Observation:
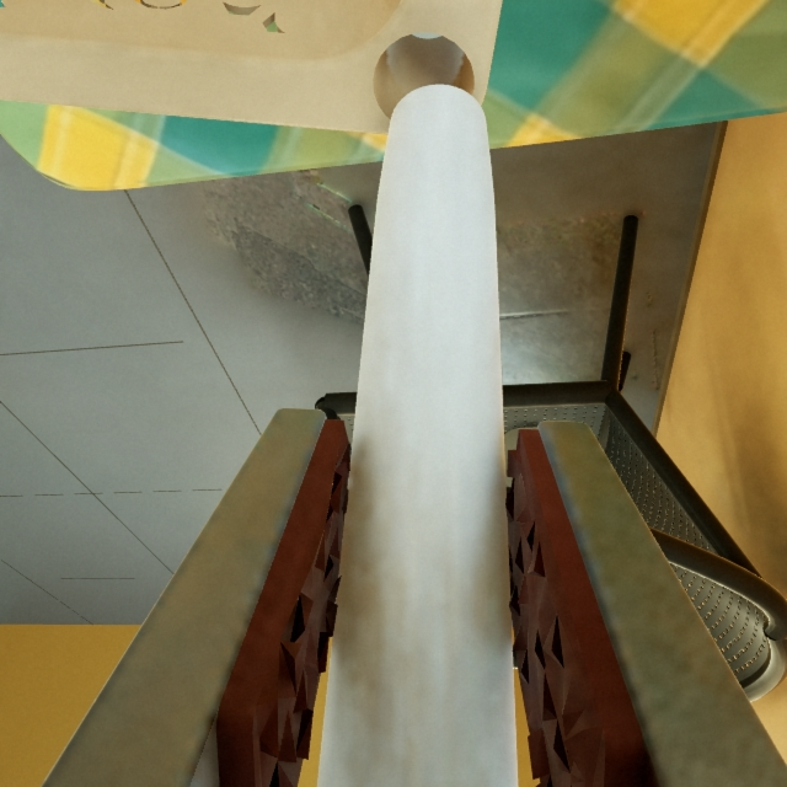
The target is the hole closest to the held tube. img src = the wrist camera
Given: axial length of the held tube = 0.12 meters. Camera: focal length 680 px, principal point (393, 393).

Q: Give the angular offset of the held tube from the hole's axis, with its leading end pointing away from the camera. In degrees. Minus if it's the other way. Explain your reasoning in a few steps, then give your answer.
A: If it were straight, the held tube would be seen about 30° from end-on
It's seen about 37° from end-on
Its rear end leans 37 - 30 = 7° farther from the camera, so its leading end points closer to the camera
=> -7
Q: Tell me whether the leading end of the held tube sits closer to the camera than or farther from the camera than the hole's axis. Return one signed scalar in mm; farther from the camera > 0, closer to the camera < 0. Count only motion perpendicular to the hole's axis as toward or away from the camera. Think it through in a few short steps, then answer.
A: Leading end at (437, 126), hole at (423, 84)
Gap along the axis ≈ 7.0 mm
Pushed straight in, it lands at (438, 103)
Its miss has a component of 18.0 px farther from the camera
Scale that way ≈ 5.93 px/mm
Offset = 18.0 / 5.93 = 3.0 mm
=> 3.0
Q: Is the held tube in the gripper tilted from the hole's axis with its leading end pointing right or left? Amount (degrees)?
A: 1 degree left
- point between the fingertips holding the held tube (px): (427, 490)
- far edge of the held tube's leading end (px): (435, 165)
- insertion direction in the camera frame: [0.06, -0.78, 0.62]
